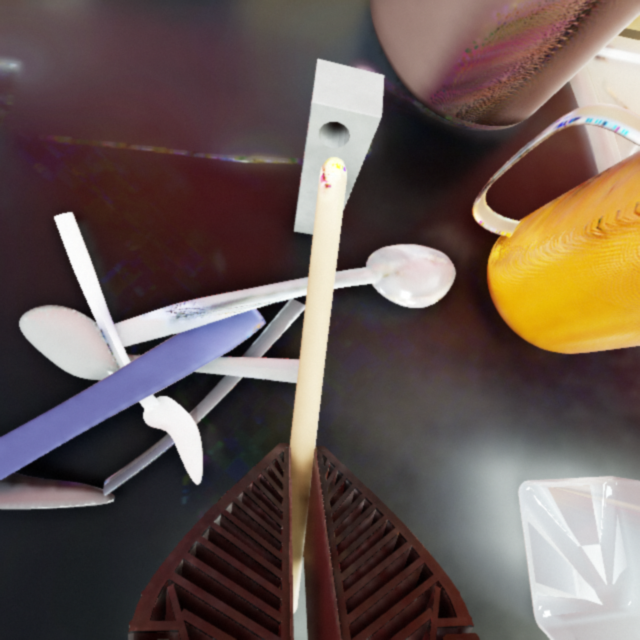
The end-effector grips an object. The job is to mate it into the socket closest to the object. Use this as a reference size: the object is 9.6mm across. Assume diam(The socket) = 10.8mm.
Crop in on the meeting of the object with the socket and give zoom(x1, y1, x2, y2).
zoom(210, 70, 400, 260)
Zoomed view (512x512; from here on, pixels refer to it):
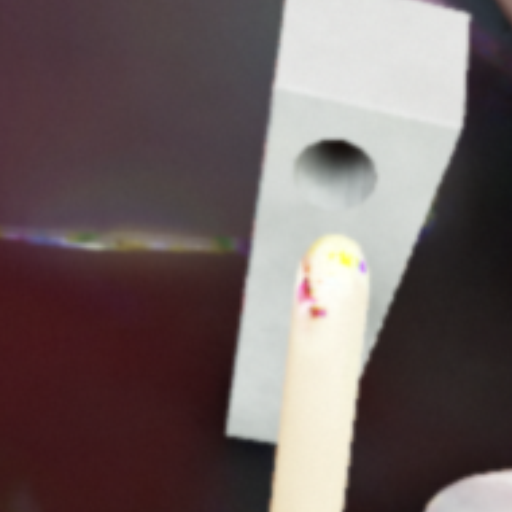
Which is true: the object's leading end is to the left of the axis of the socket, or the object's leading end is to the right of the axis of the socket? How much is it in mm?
1.1 mm right
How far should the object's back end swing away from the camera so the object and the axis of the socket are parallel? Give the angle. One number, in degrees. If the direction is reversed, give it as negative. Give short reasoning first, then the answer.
If it were straight, the object would be seen about 48° from end-on
It's seen about 52° from end-on
Its back end leans 52 - 48 = 4° further from the camera, so its leading end points nearer to the camera
=> -4
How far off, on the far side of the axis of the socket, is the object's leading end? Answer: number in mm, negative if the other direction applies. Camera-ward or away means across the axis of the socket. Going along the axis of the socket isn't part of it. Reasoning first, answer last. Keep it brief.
Leading end at [336, 244], socket at [334, 176]
Gap along the axis ≈ 5.5 mm
Pushed straight in, it lands at [340, 209]
Its miss has a component of 32.1 px further from the camera
Scale that way ≈ 6.33 px/mm
Offset = 32.1 / 6.33 = 5.1 mm
=> +5.1
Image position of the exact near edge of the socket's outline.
[338, 138]
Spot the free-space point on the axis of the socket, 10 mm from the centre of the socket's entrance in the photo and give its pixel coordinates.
[327, 243]
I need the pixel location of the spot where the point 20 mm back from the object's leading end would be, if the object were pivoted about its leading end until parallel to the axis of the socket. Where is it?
[323, 379]
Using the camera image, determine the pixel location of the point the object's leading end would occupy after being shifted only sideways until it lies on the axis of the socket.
[330, 212]
